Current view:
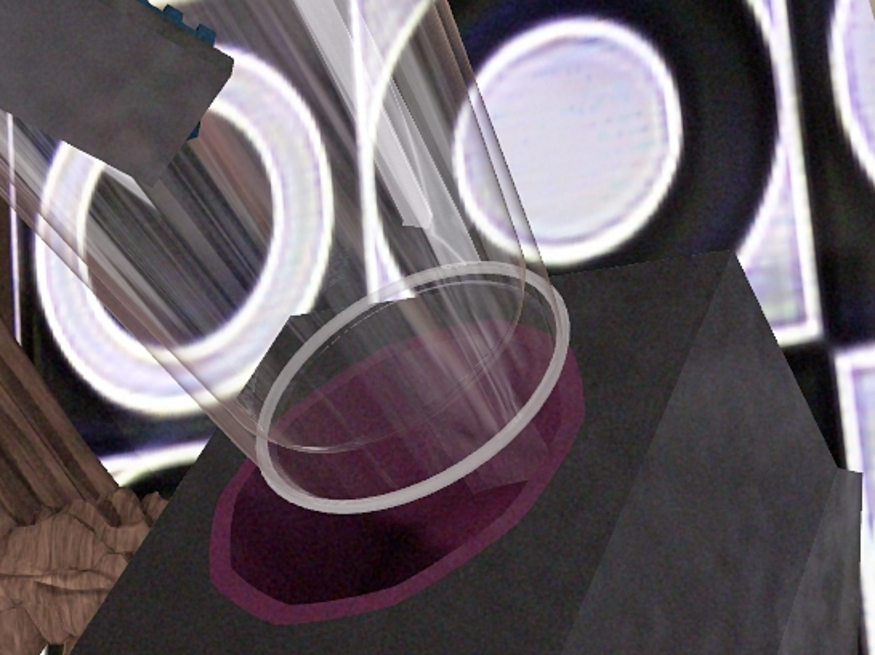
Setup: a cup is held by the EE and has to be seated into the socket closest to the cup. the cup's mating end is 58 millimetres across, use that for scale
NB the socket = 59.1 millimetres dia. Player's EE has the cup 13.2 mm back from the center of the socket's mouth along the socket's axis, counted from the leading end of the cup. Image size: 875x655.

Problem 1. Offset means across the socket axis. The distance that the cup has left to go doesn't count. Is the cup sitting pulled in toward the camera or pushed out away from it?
Pulled in toward the camera, 6.1 mm.
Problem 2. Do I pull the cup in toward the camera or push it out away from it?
Push it out away from the camera, 6.1 mm.
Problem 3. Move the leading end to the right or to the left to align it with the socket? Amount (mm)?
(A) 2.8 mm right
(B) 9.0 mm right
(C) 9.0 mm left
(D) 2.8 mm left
C
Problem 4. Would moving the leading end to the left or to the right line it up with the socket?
left
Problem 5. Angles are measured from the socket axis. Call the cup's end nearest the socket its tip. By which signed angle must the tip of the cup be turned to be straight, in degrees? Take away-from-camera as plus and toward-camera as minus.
-4.4°
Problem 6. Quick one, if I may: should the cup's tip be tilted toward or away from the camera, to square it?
Toward
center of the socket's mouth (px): (390, 461)
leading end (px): (411, 385)
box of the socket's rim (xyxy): [229, 334, 560, 605]
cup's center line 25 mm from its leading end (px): (335, 262)
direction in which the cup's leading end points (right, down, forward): [0.43, 0.70, 0.58]
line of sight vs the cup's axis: 55.0 deg
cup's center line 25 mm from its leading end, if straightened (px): (331, 258)
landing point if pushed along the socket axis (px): (451, 447)
